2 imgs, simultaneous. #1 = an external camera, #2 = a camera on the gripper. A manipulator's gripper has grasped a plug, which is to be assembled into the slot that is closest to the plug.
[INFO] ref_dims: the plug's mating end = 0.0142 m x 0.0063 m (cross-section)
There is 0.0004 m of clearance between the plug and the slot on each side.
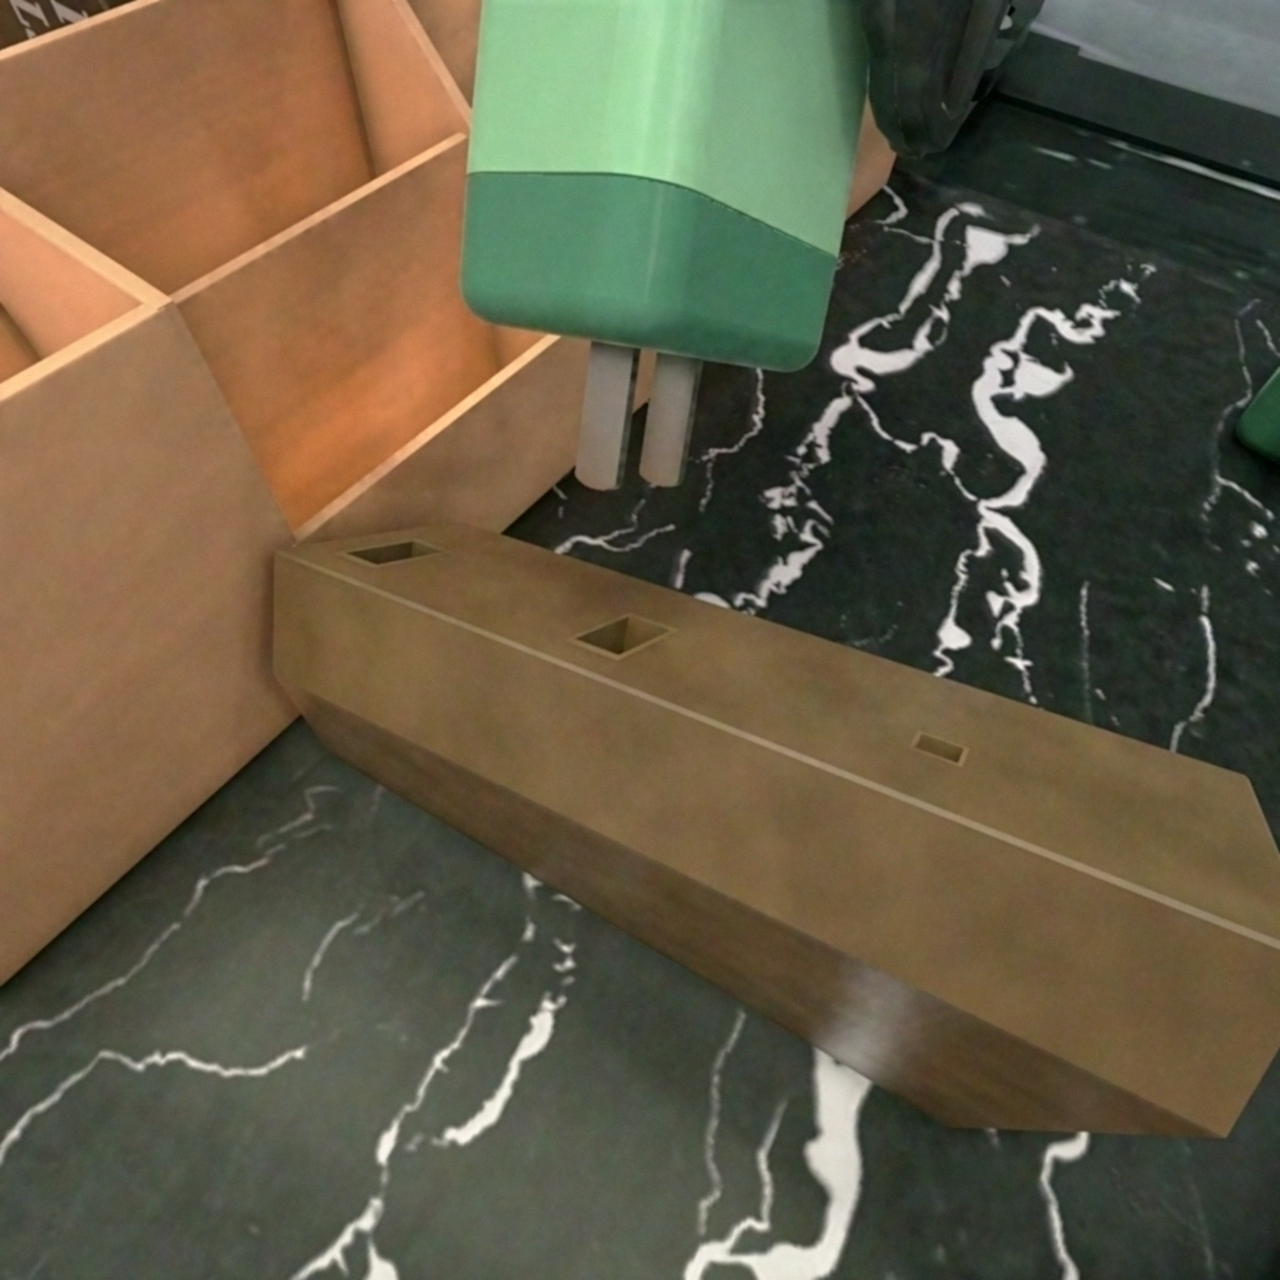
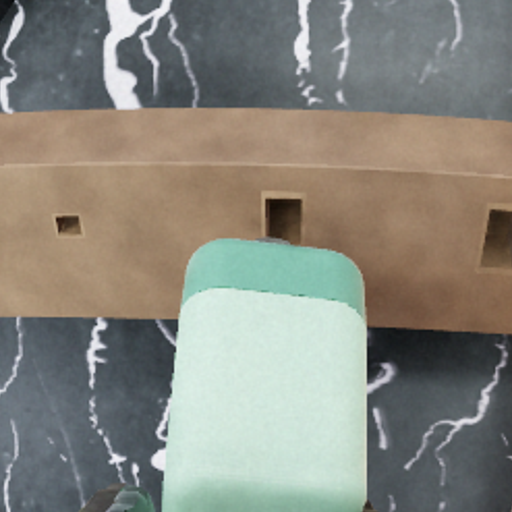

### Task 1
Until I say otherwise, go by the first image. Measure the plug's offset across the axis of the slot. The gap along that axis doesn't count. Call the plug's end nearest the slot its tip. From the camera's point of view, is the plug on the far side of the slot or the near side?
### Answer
The near side
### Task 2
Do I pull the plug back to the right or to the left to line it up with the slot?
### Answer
right
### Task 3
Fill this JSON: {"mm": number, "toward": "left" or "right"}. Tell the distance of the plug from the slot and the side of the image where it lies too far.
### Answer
{"mm": 2.5, "toward": "left"}
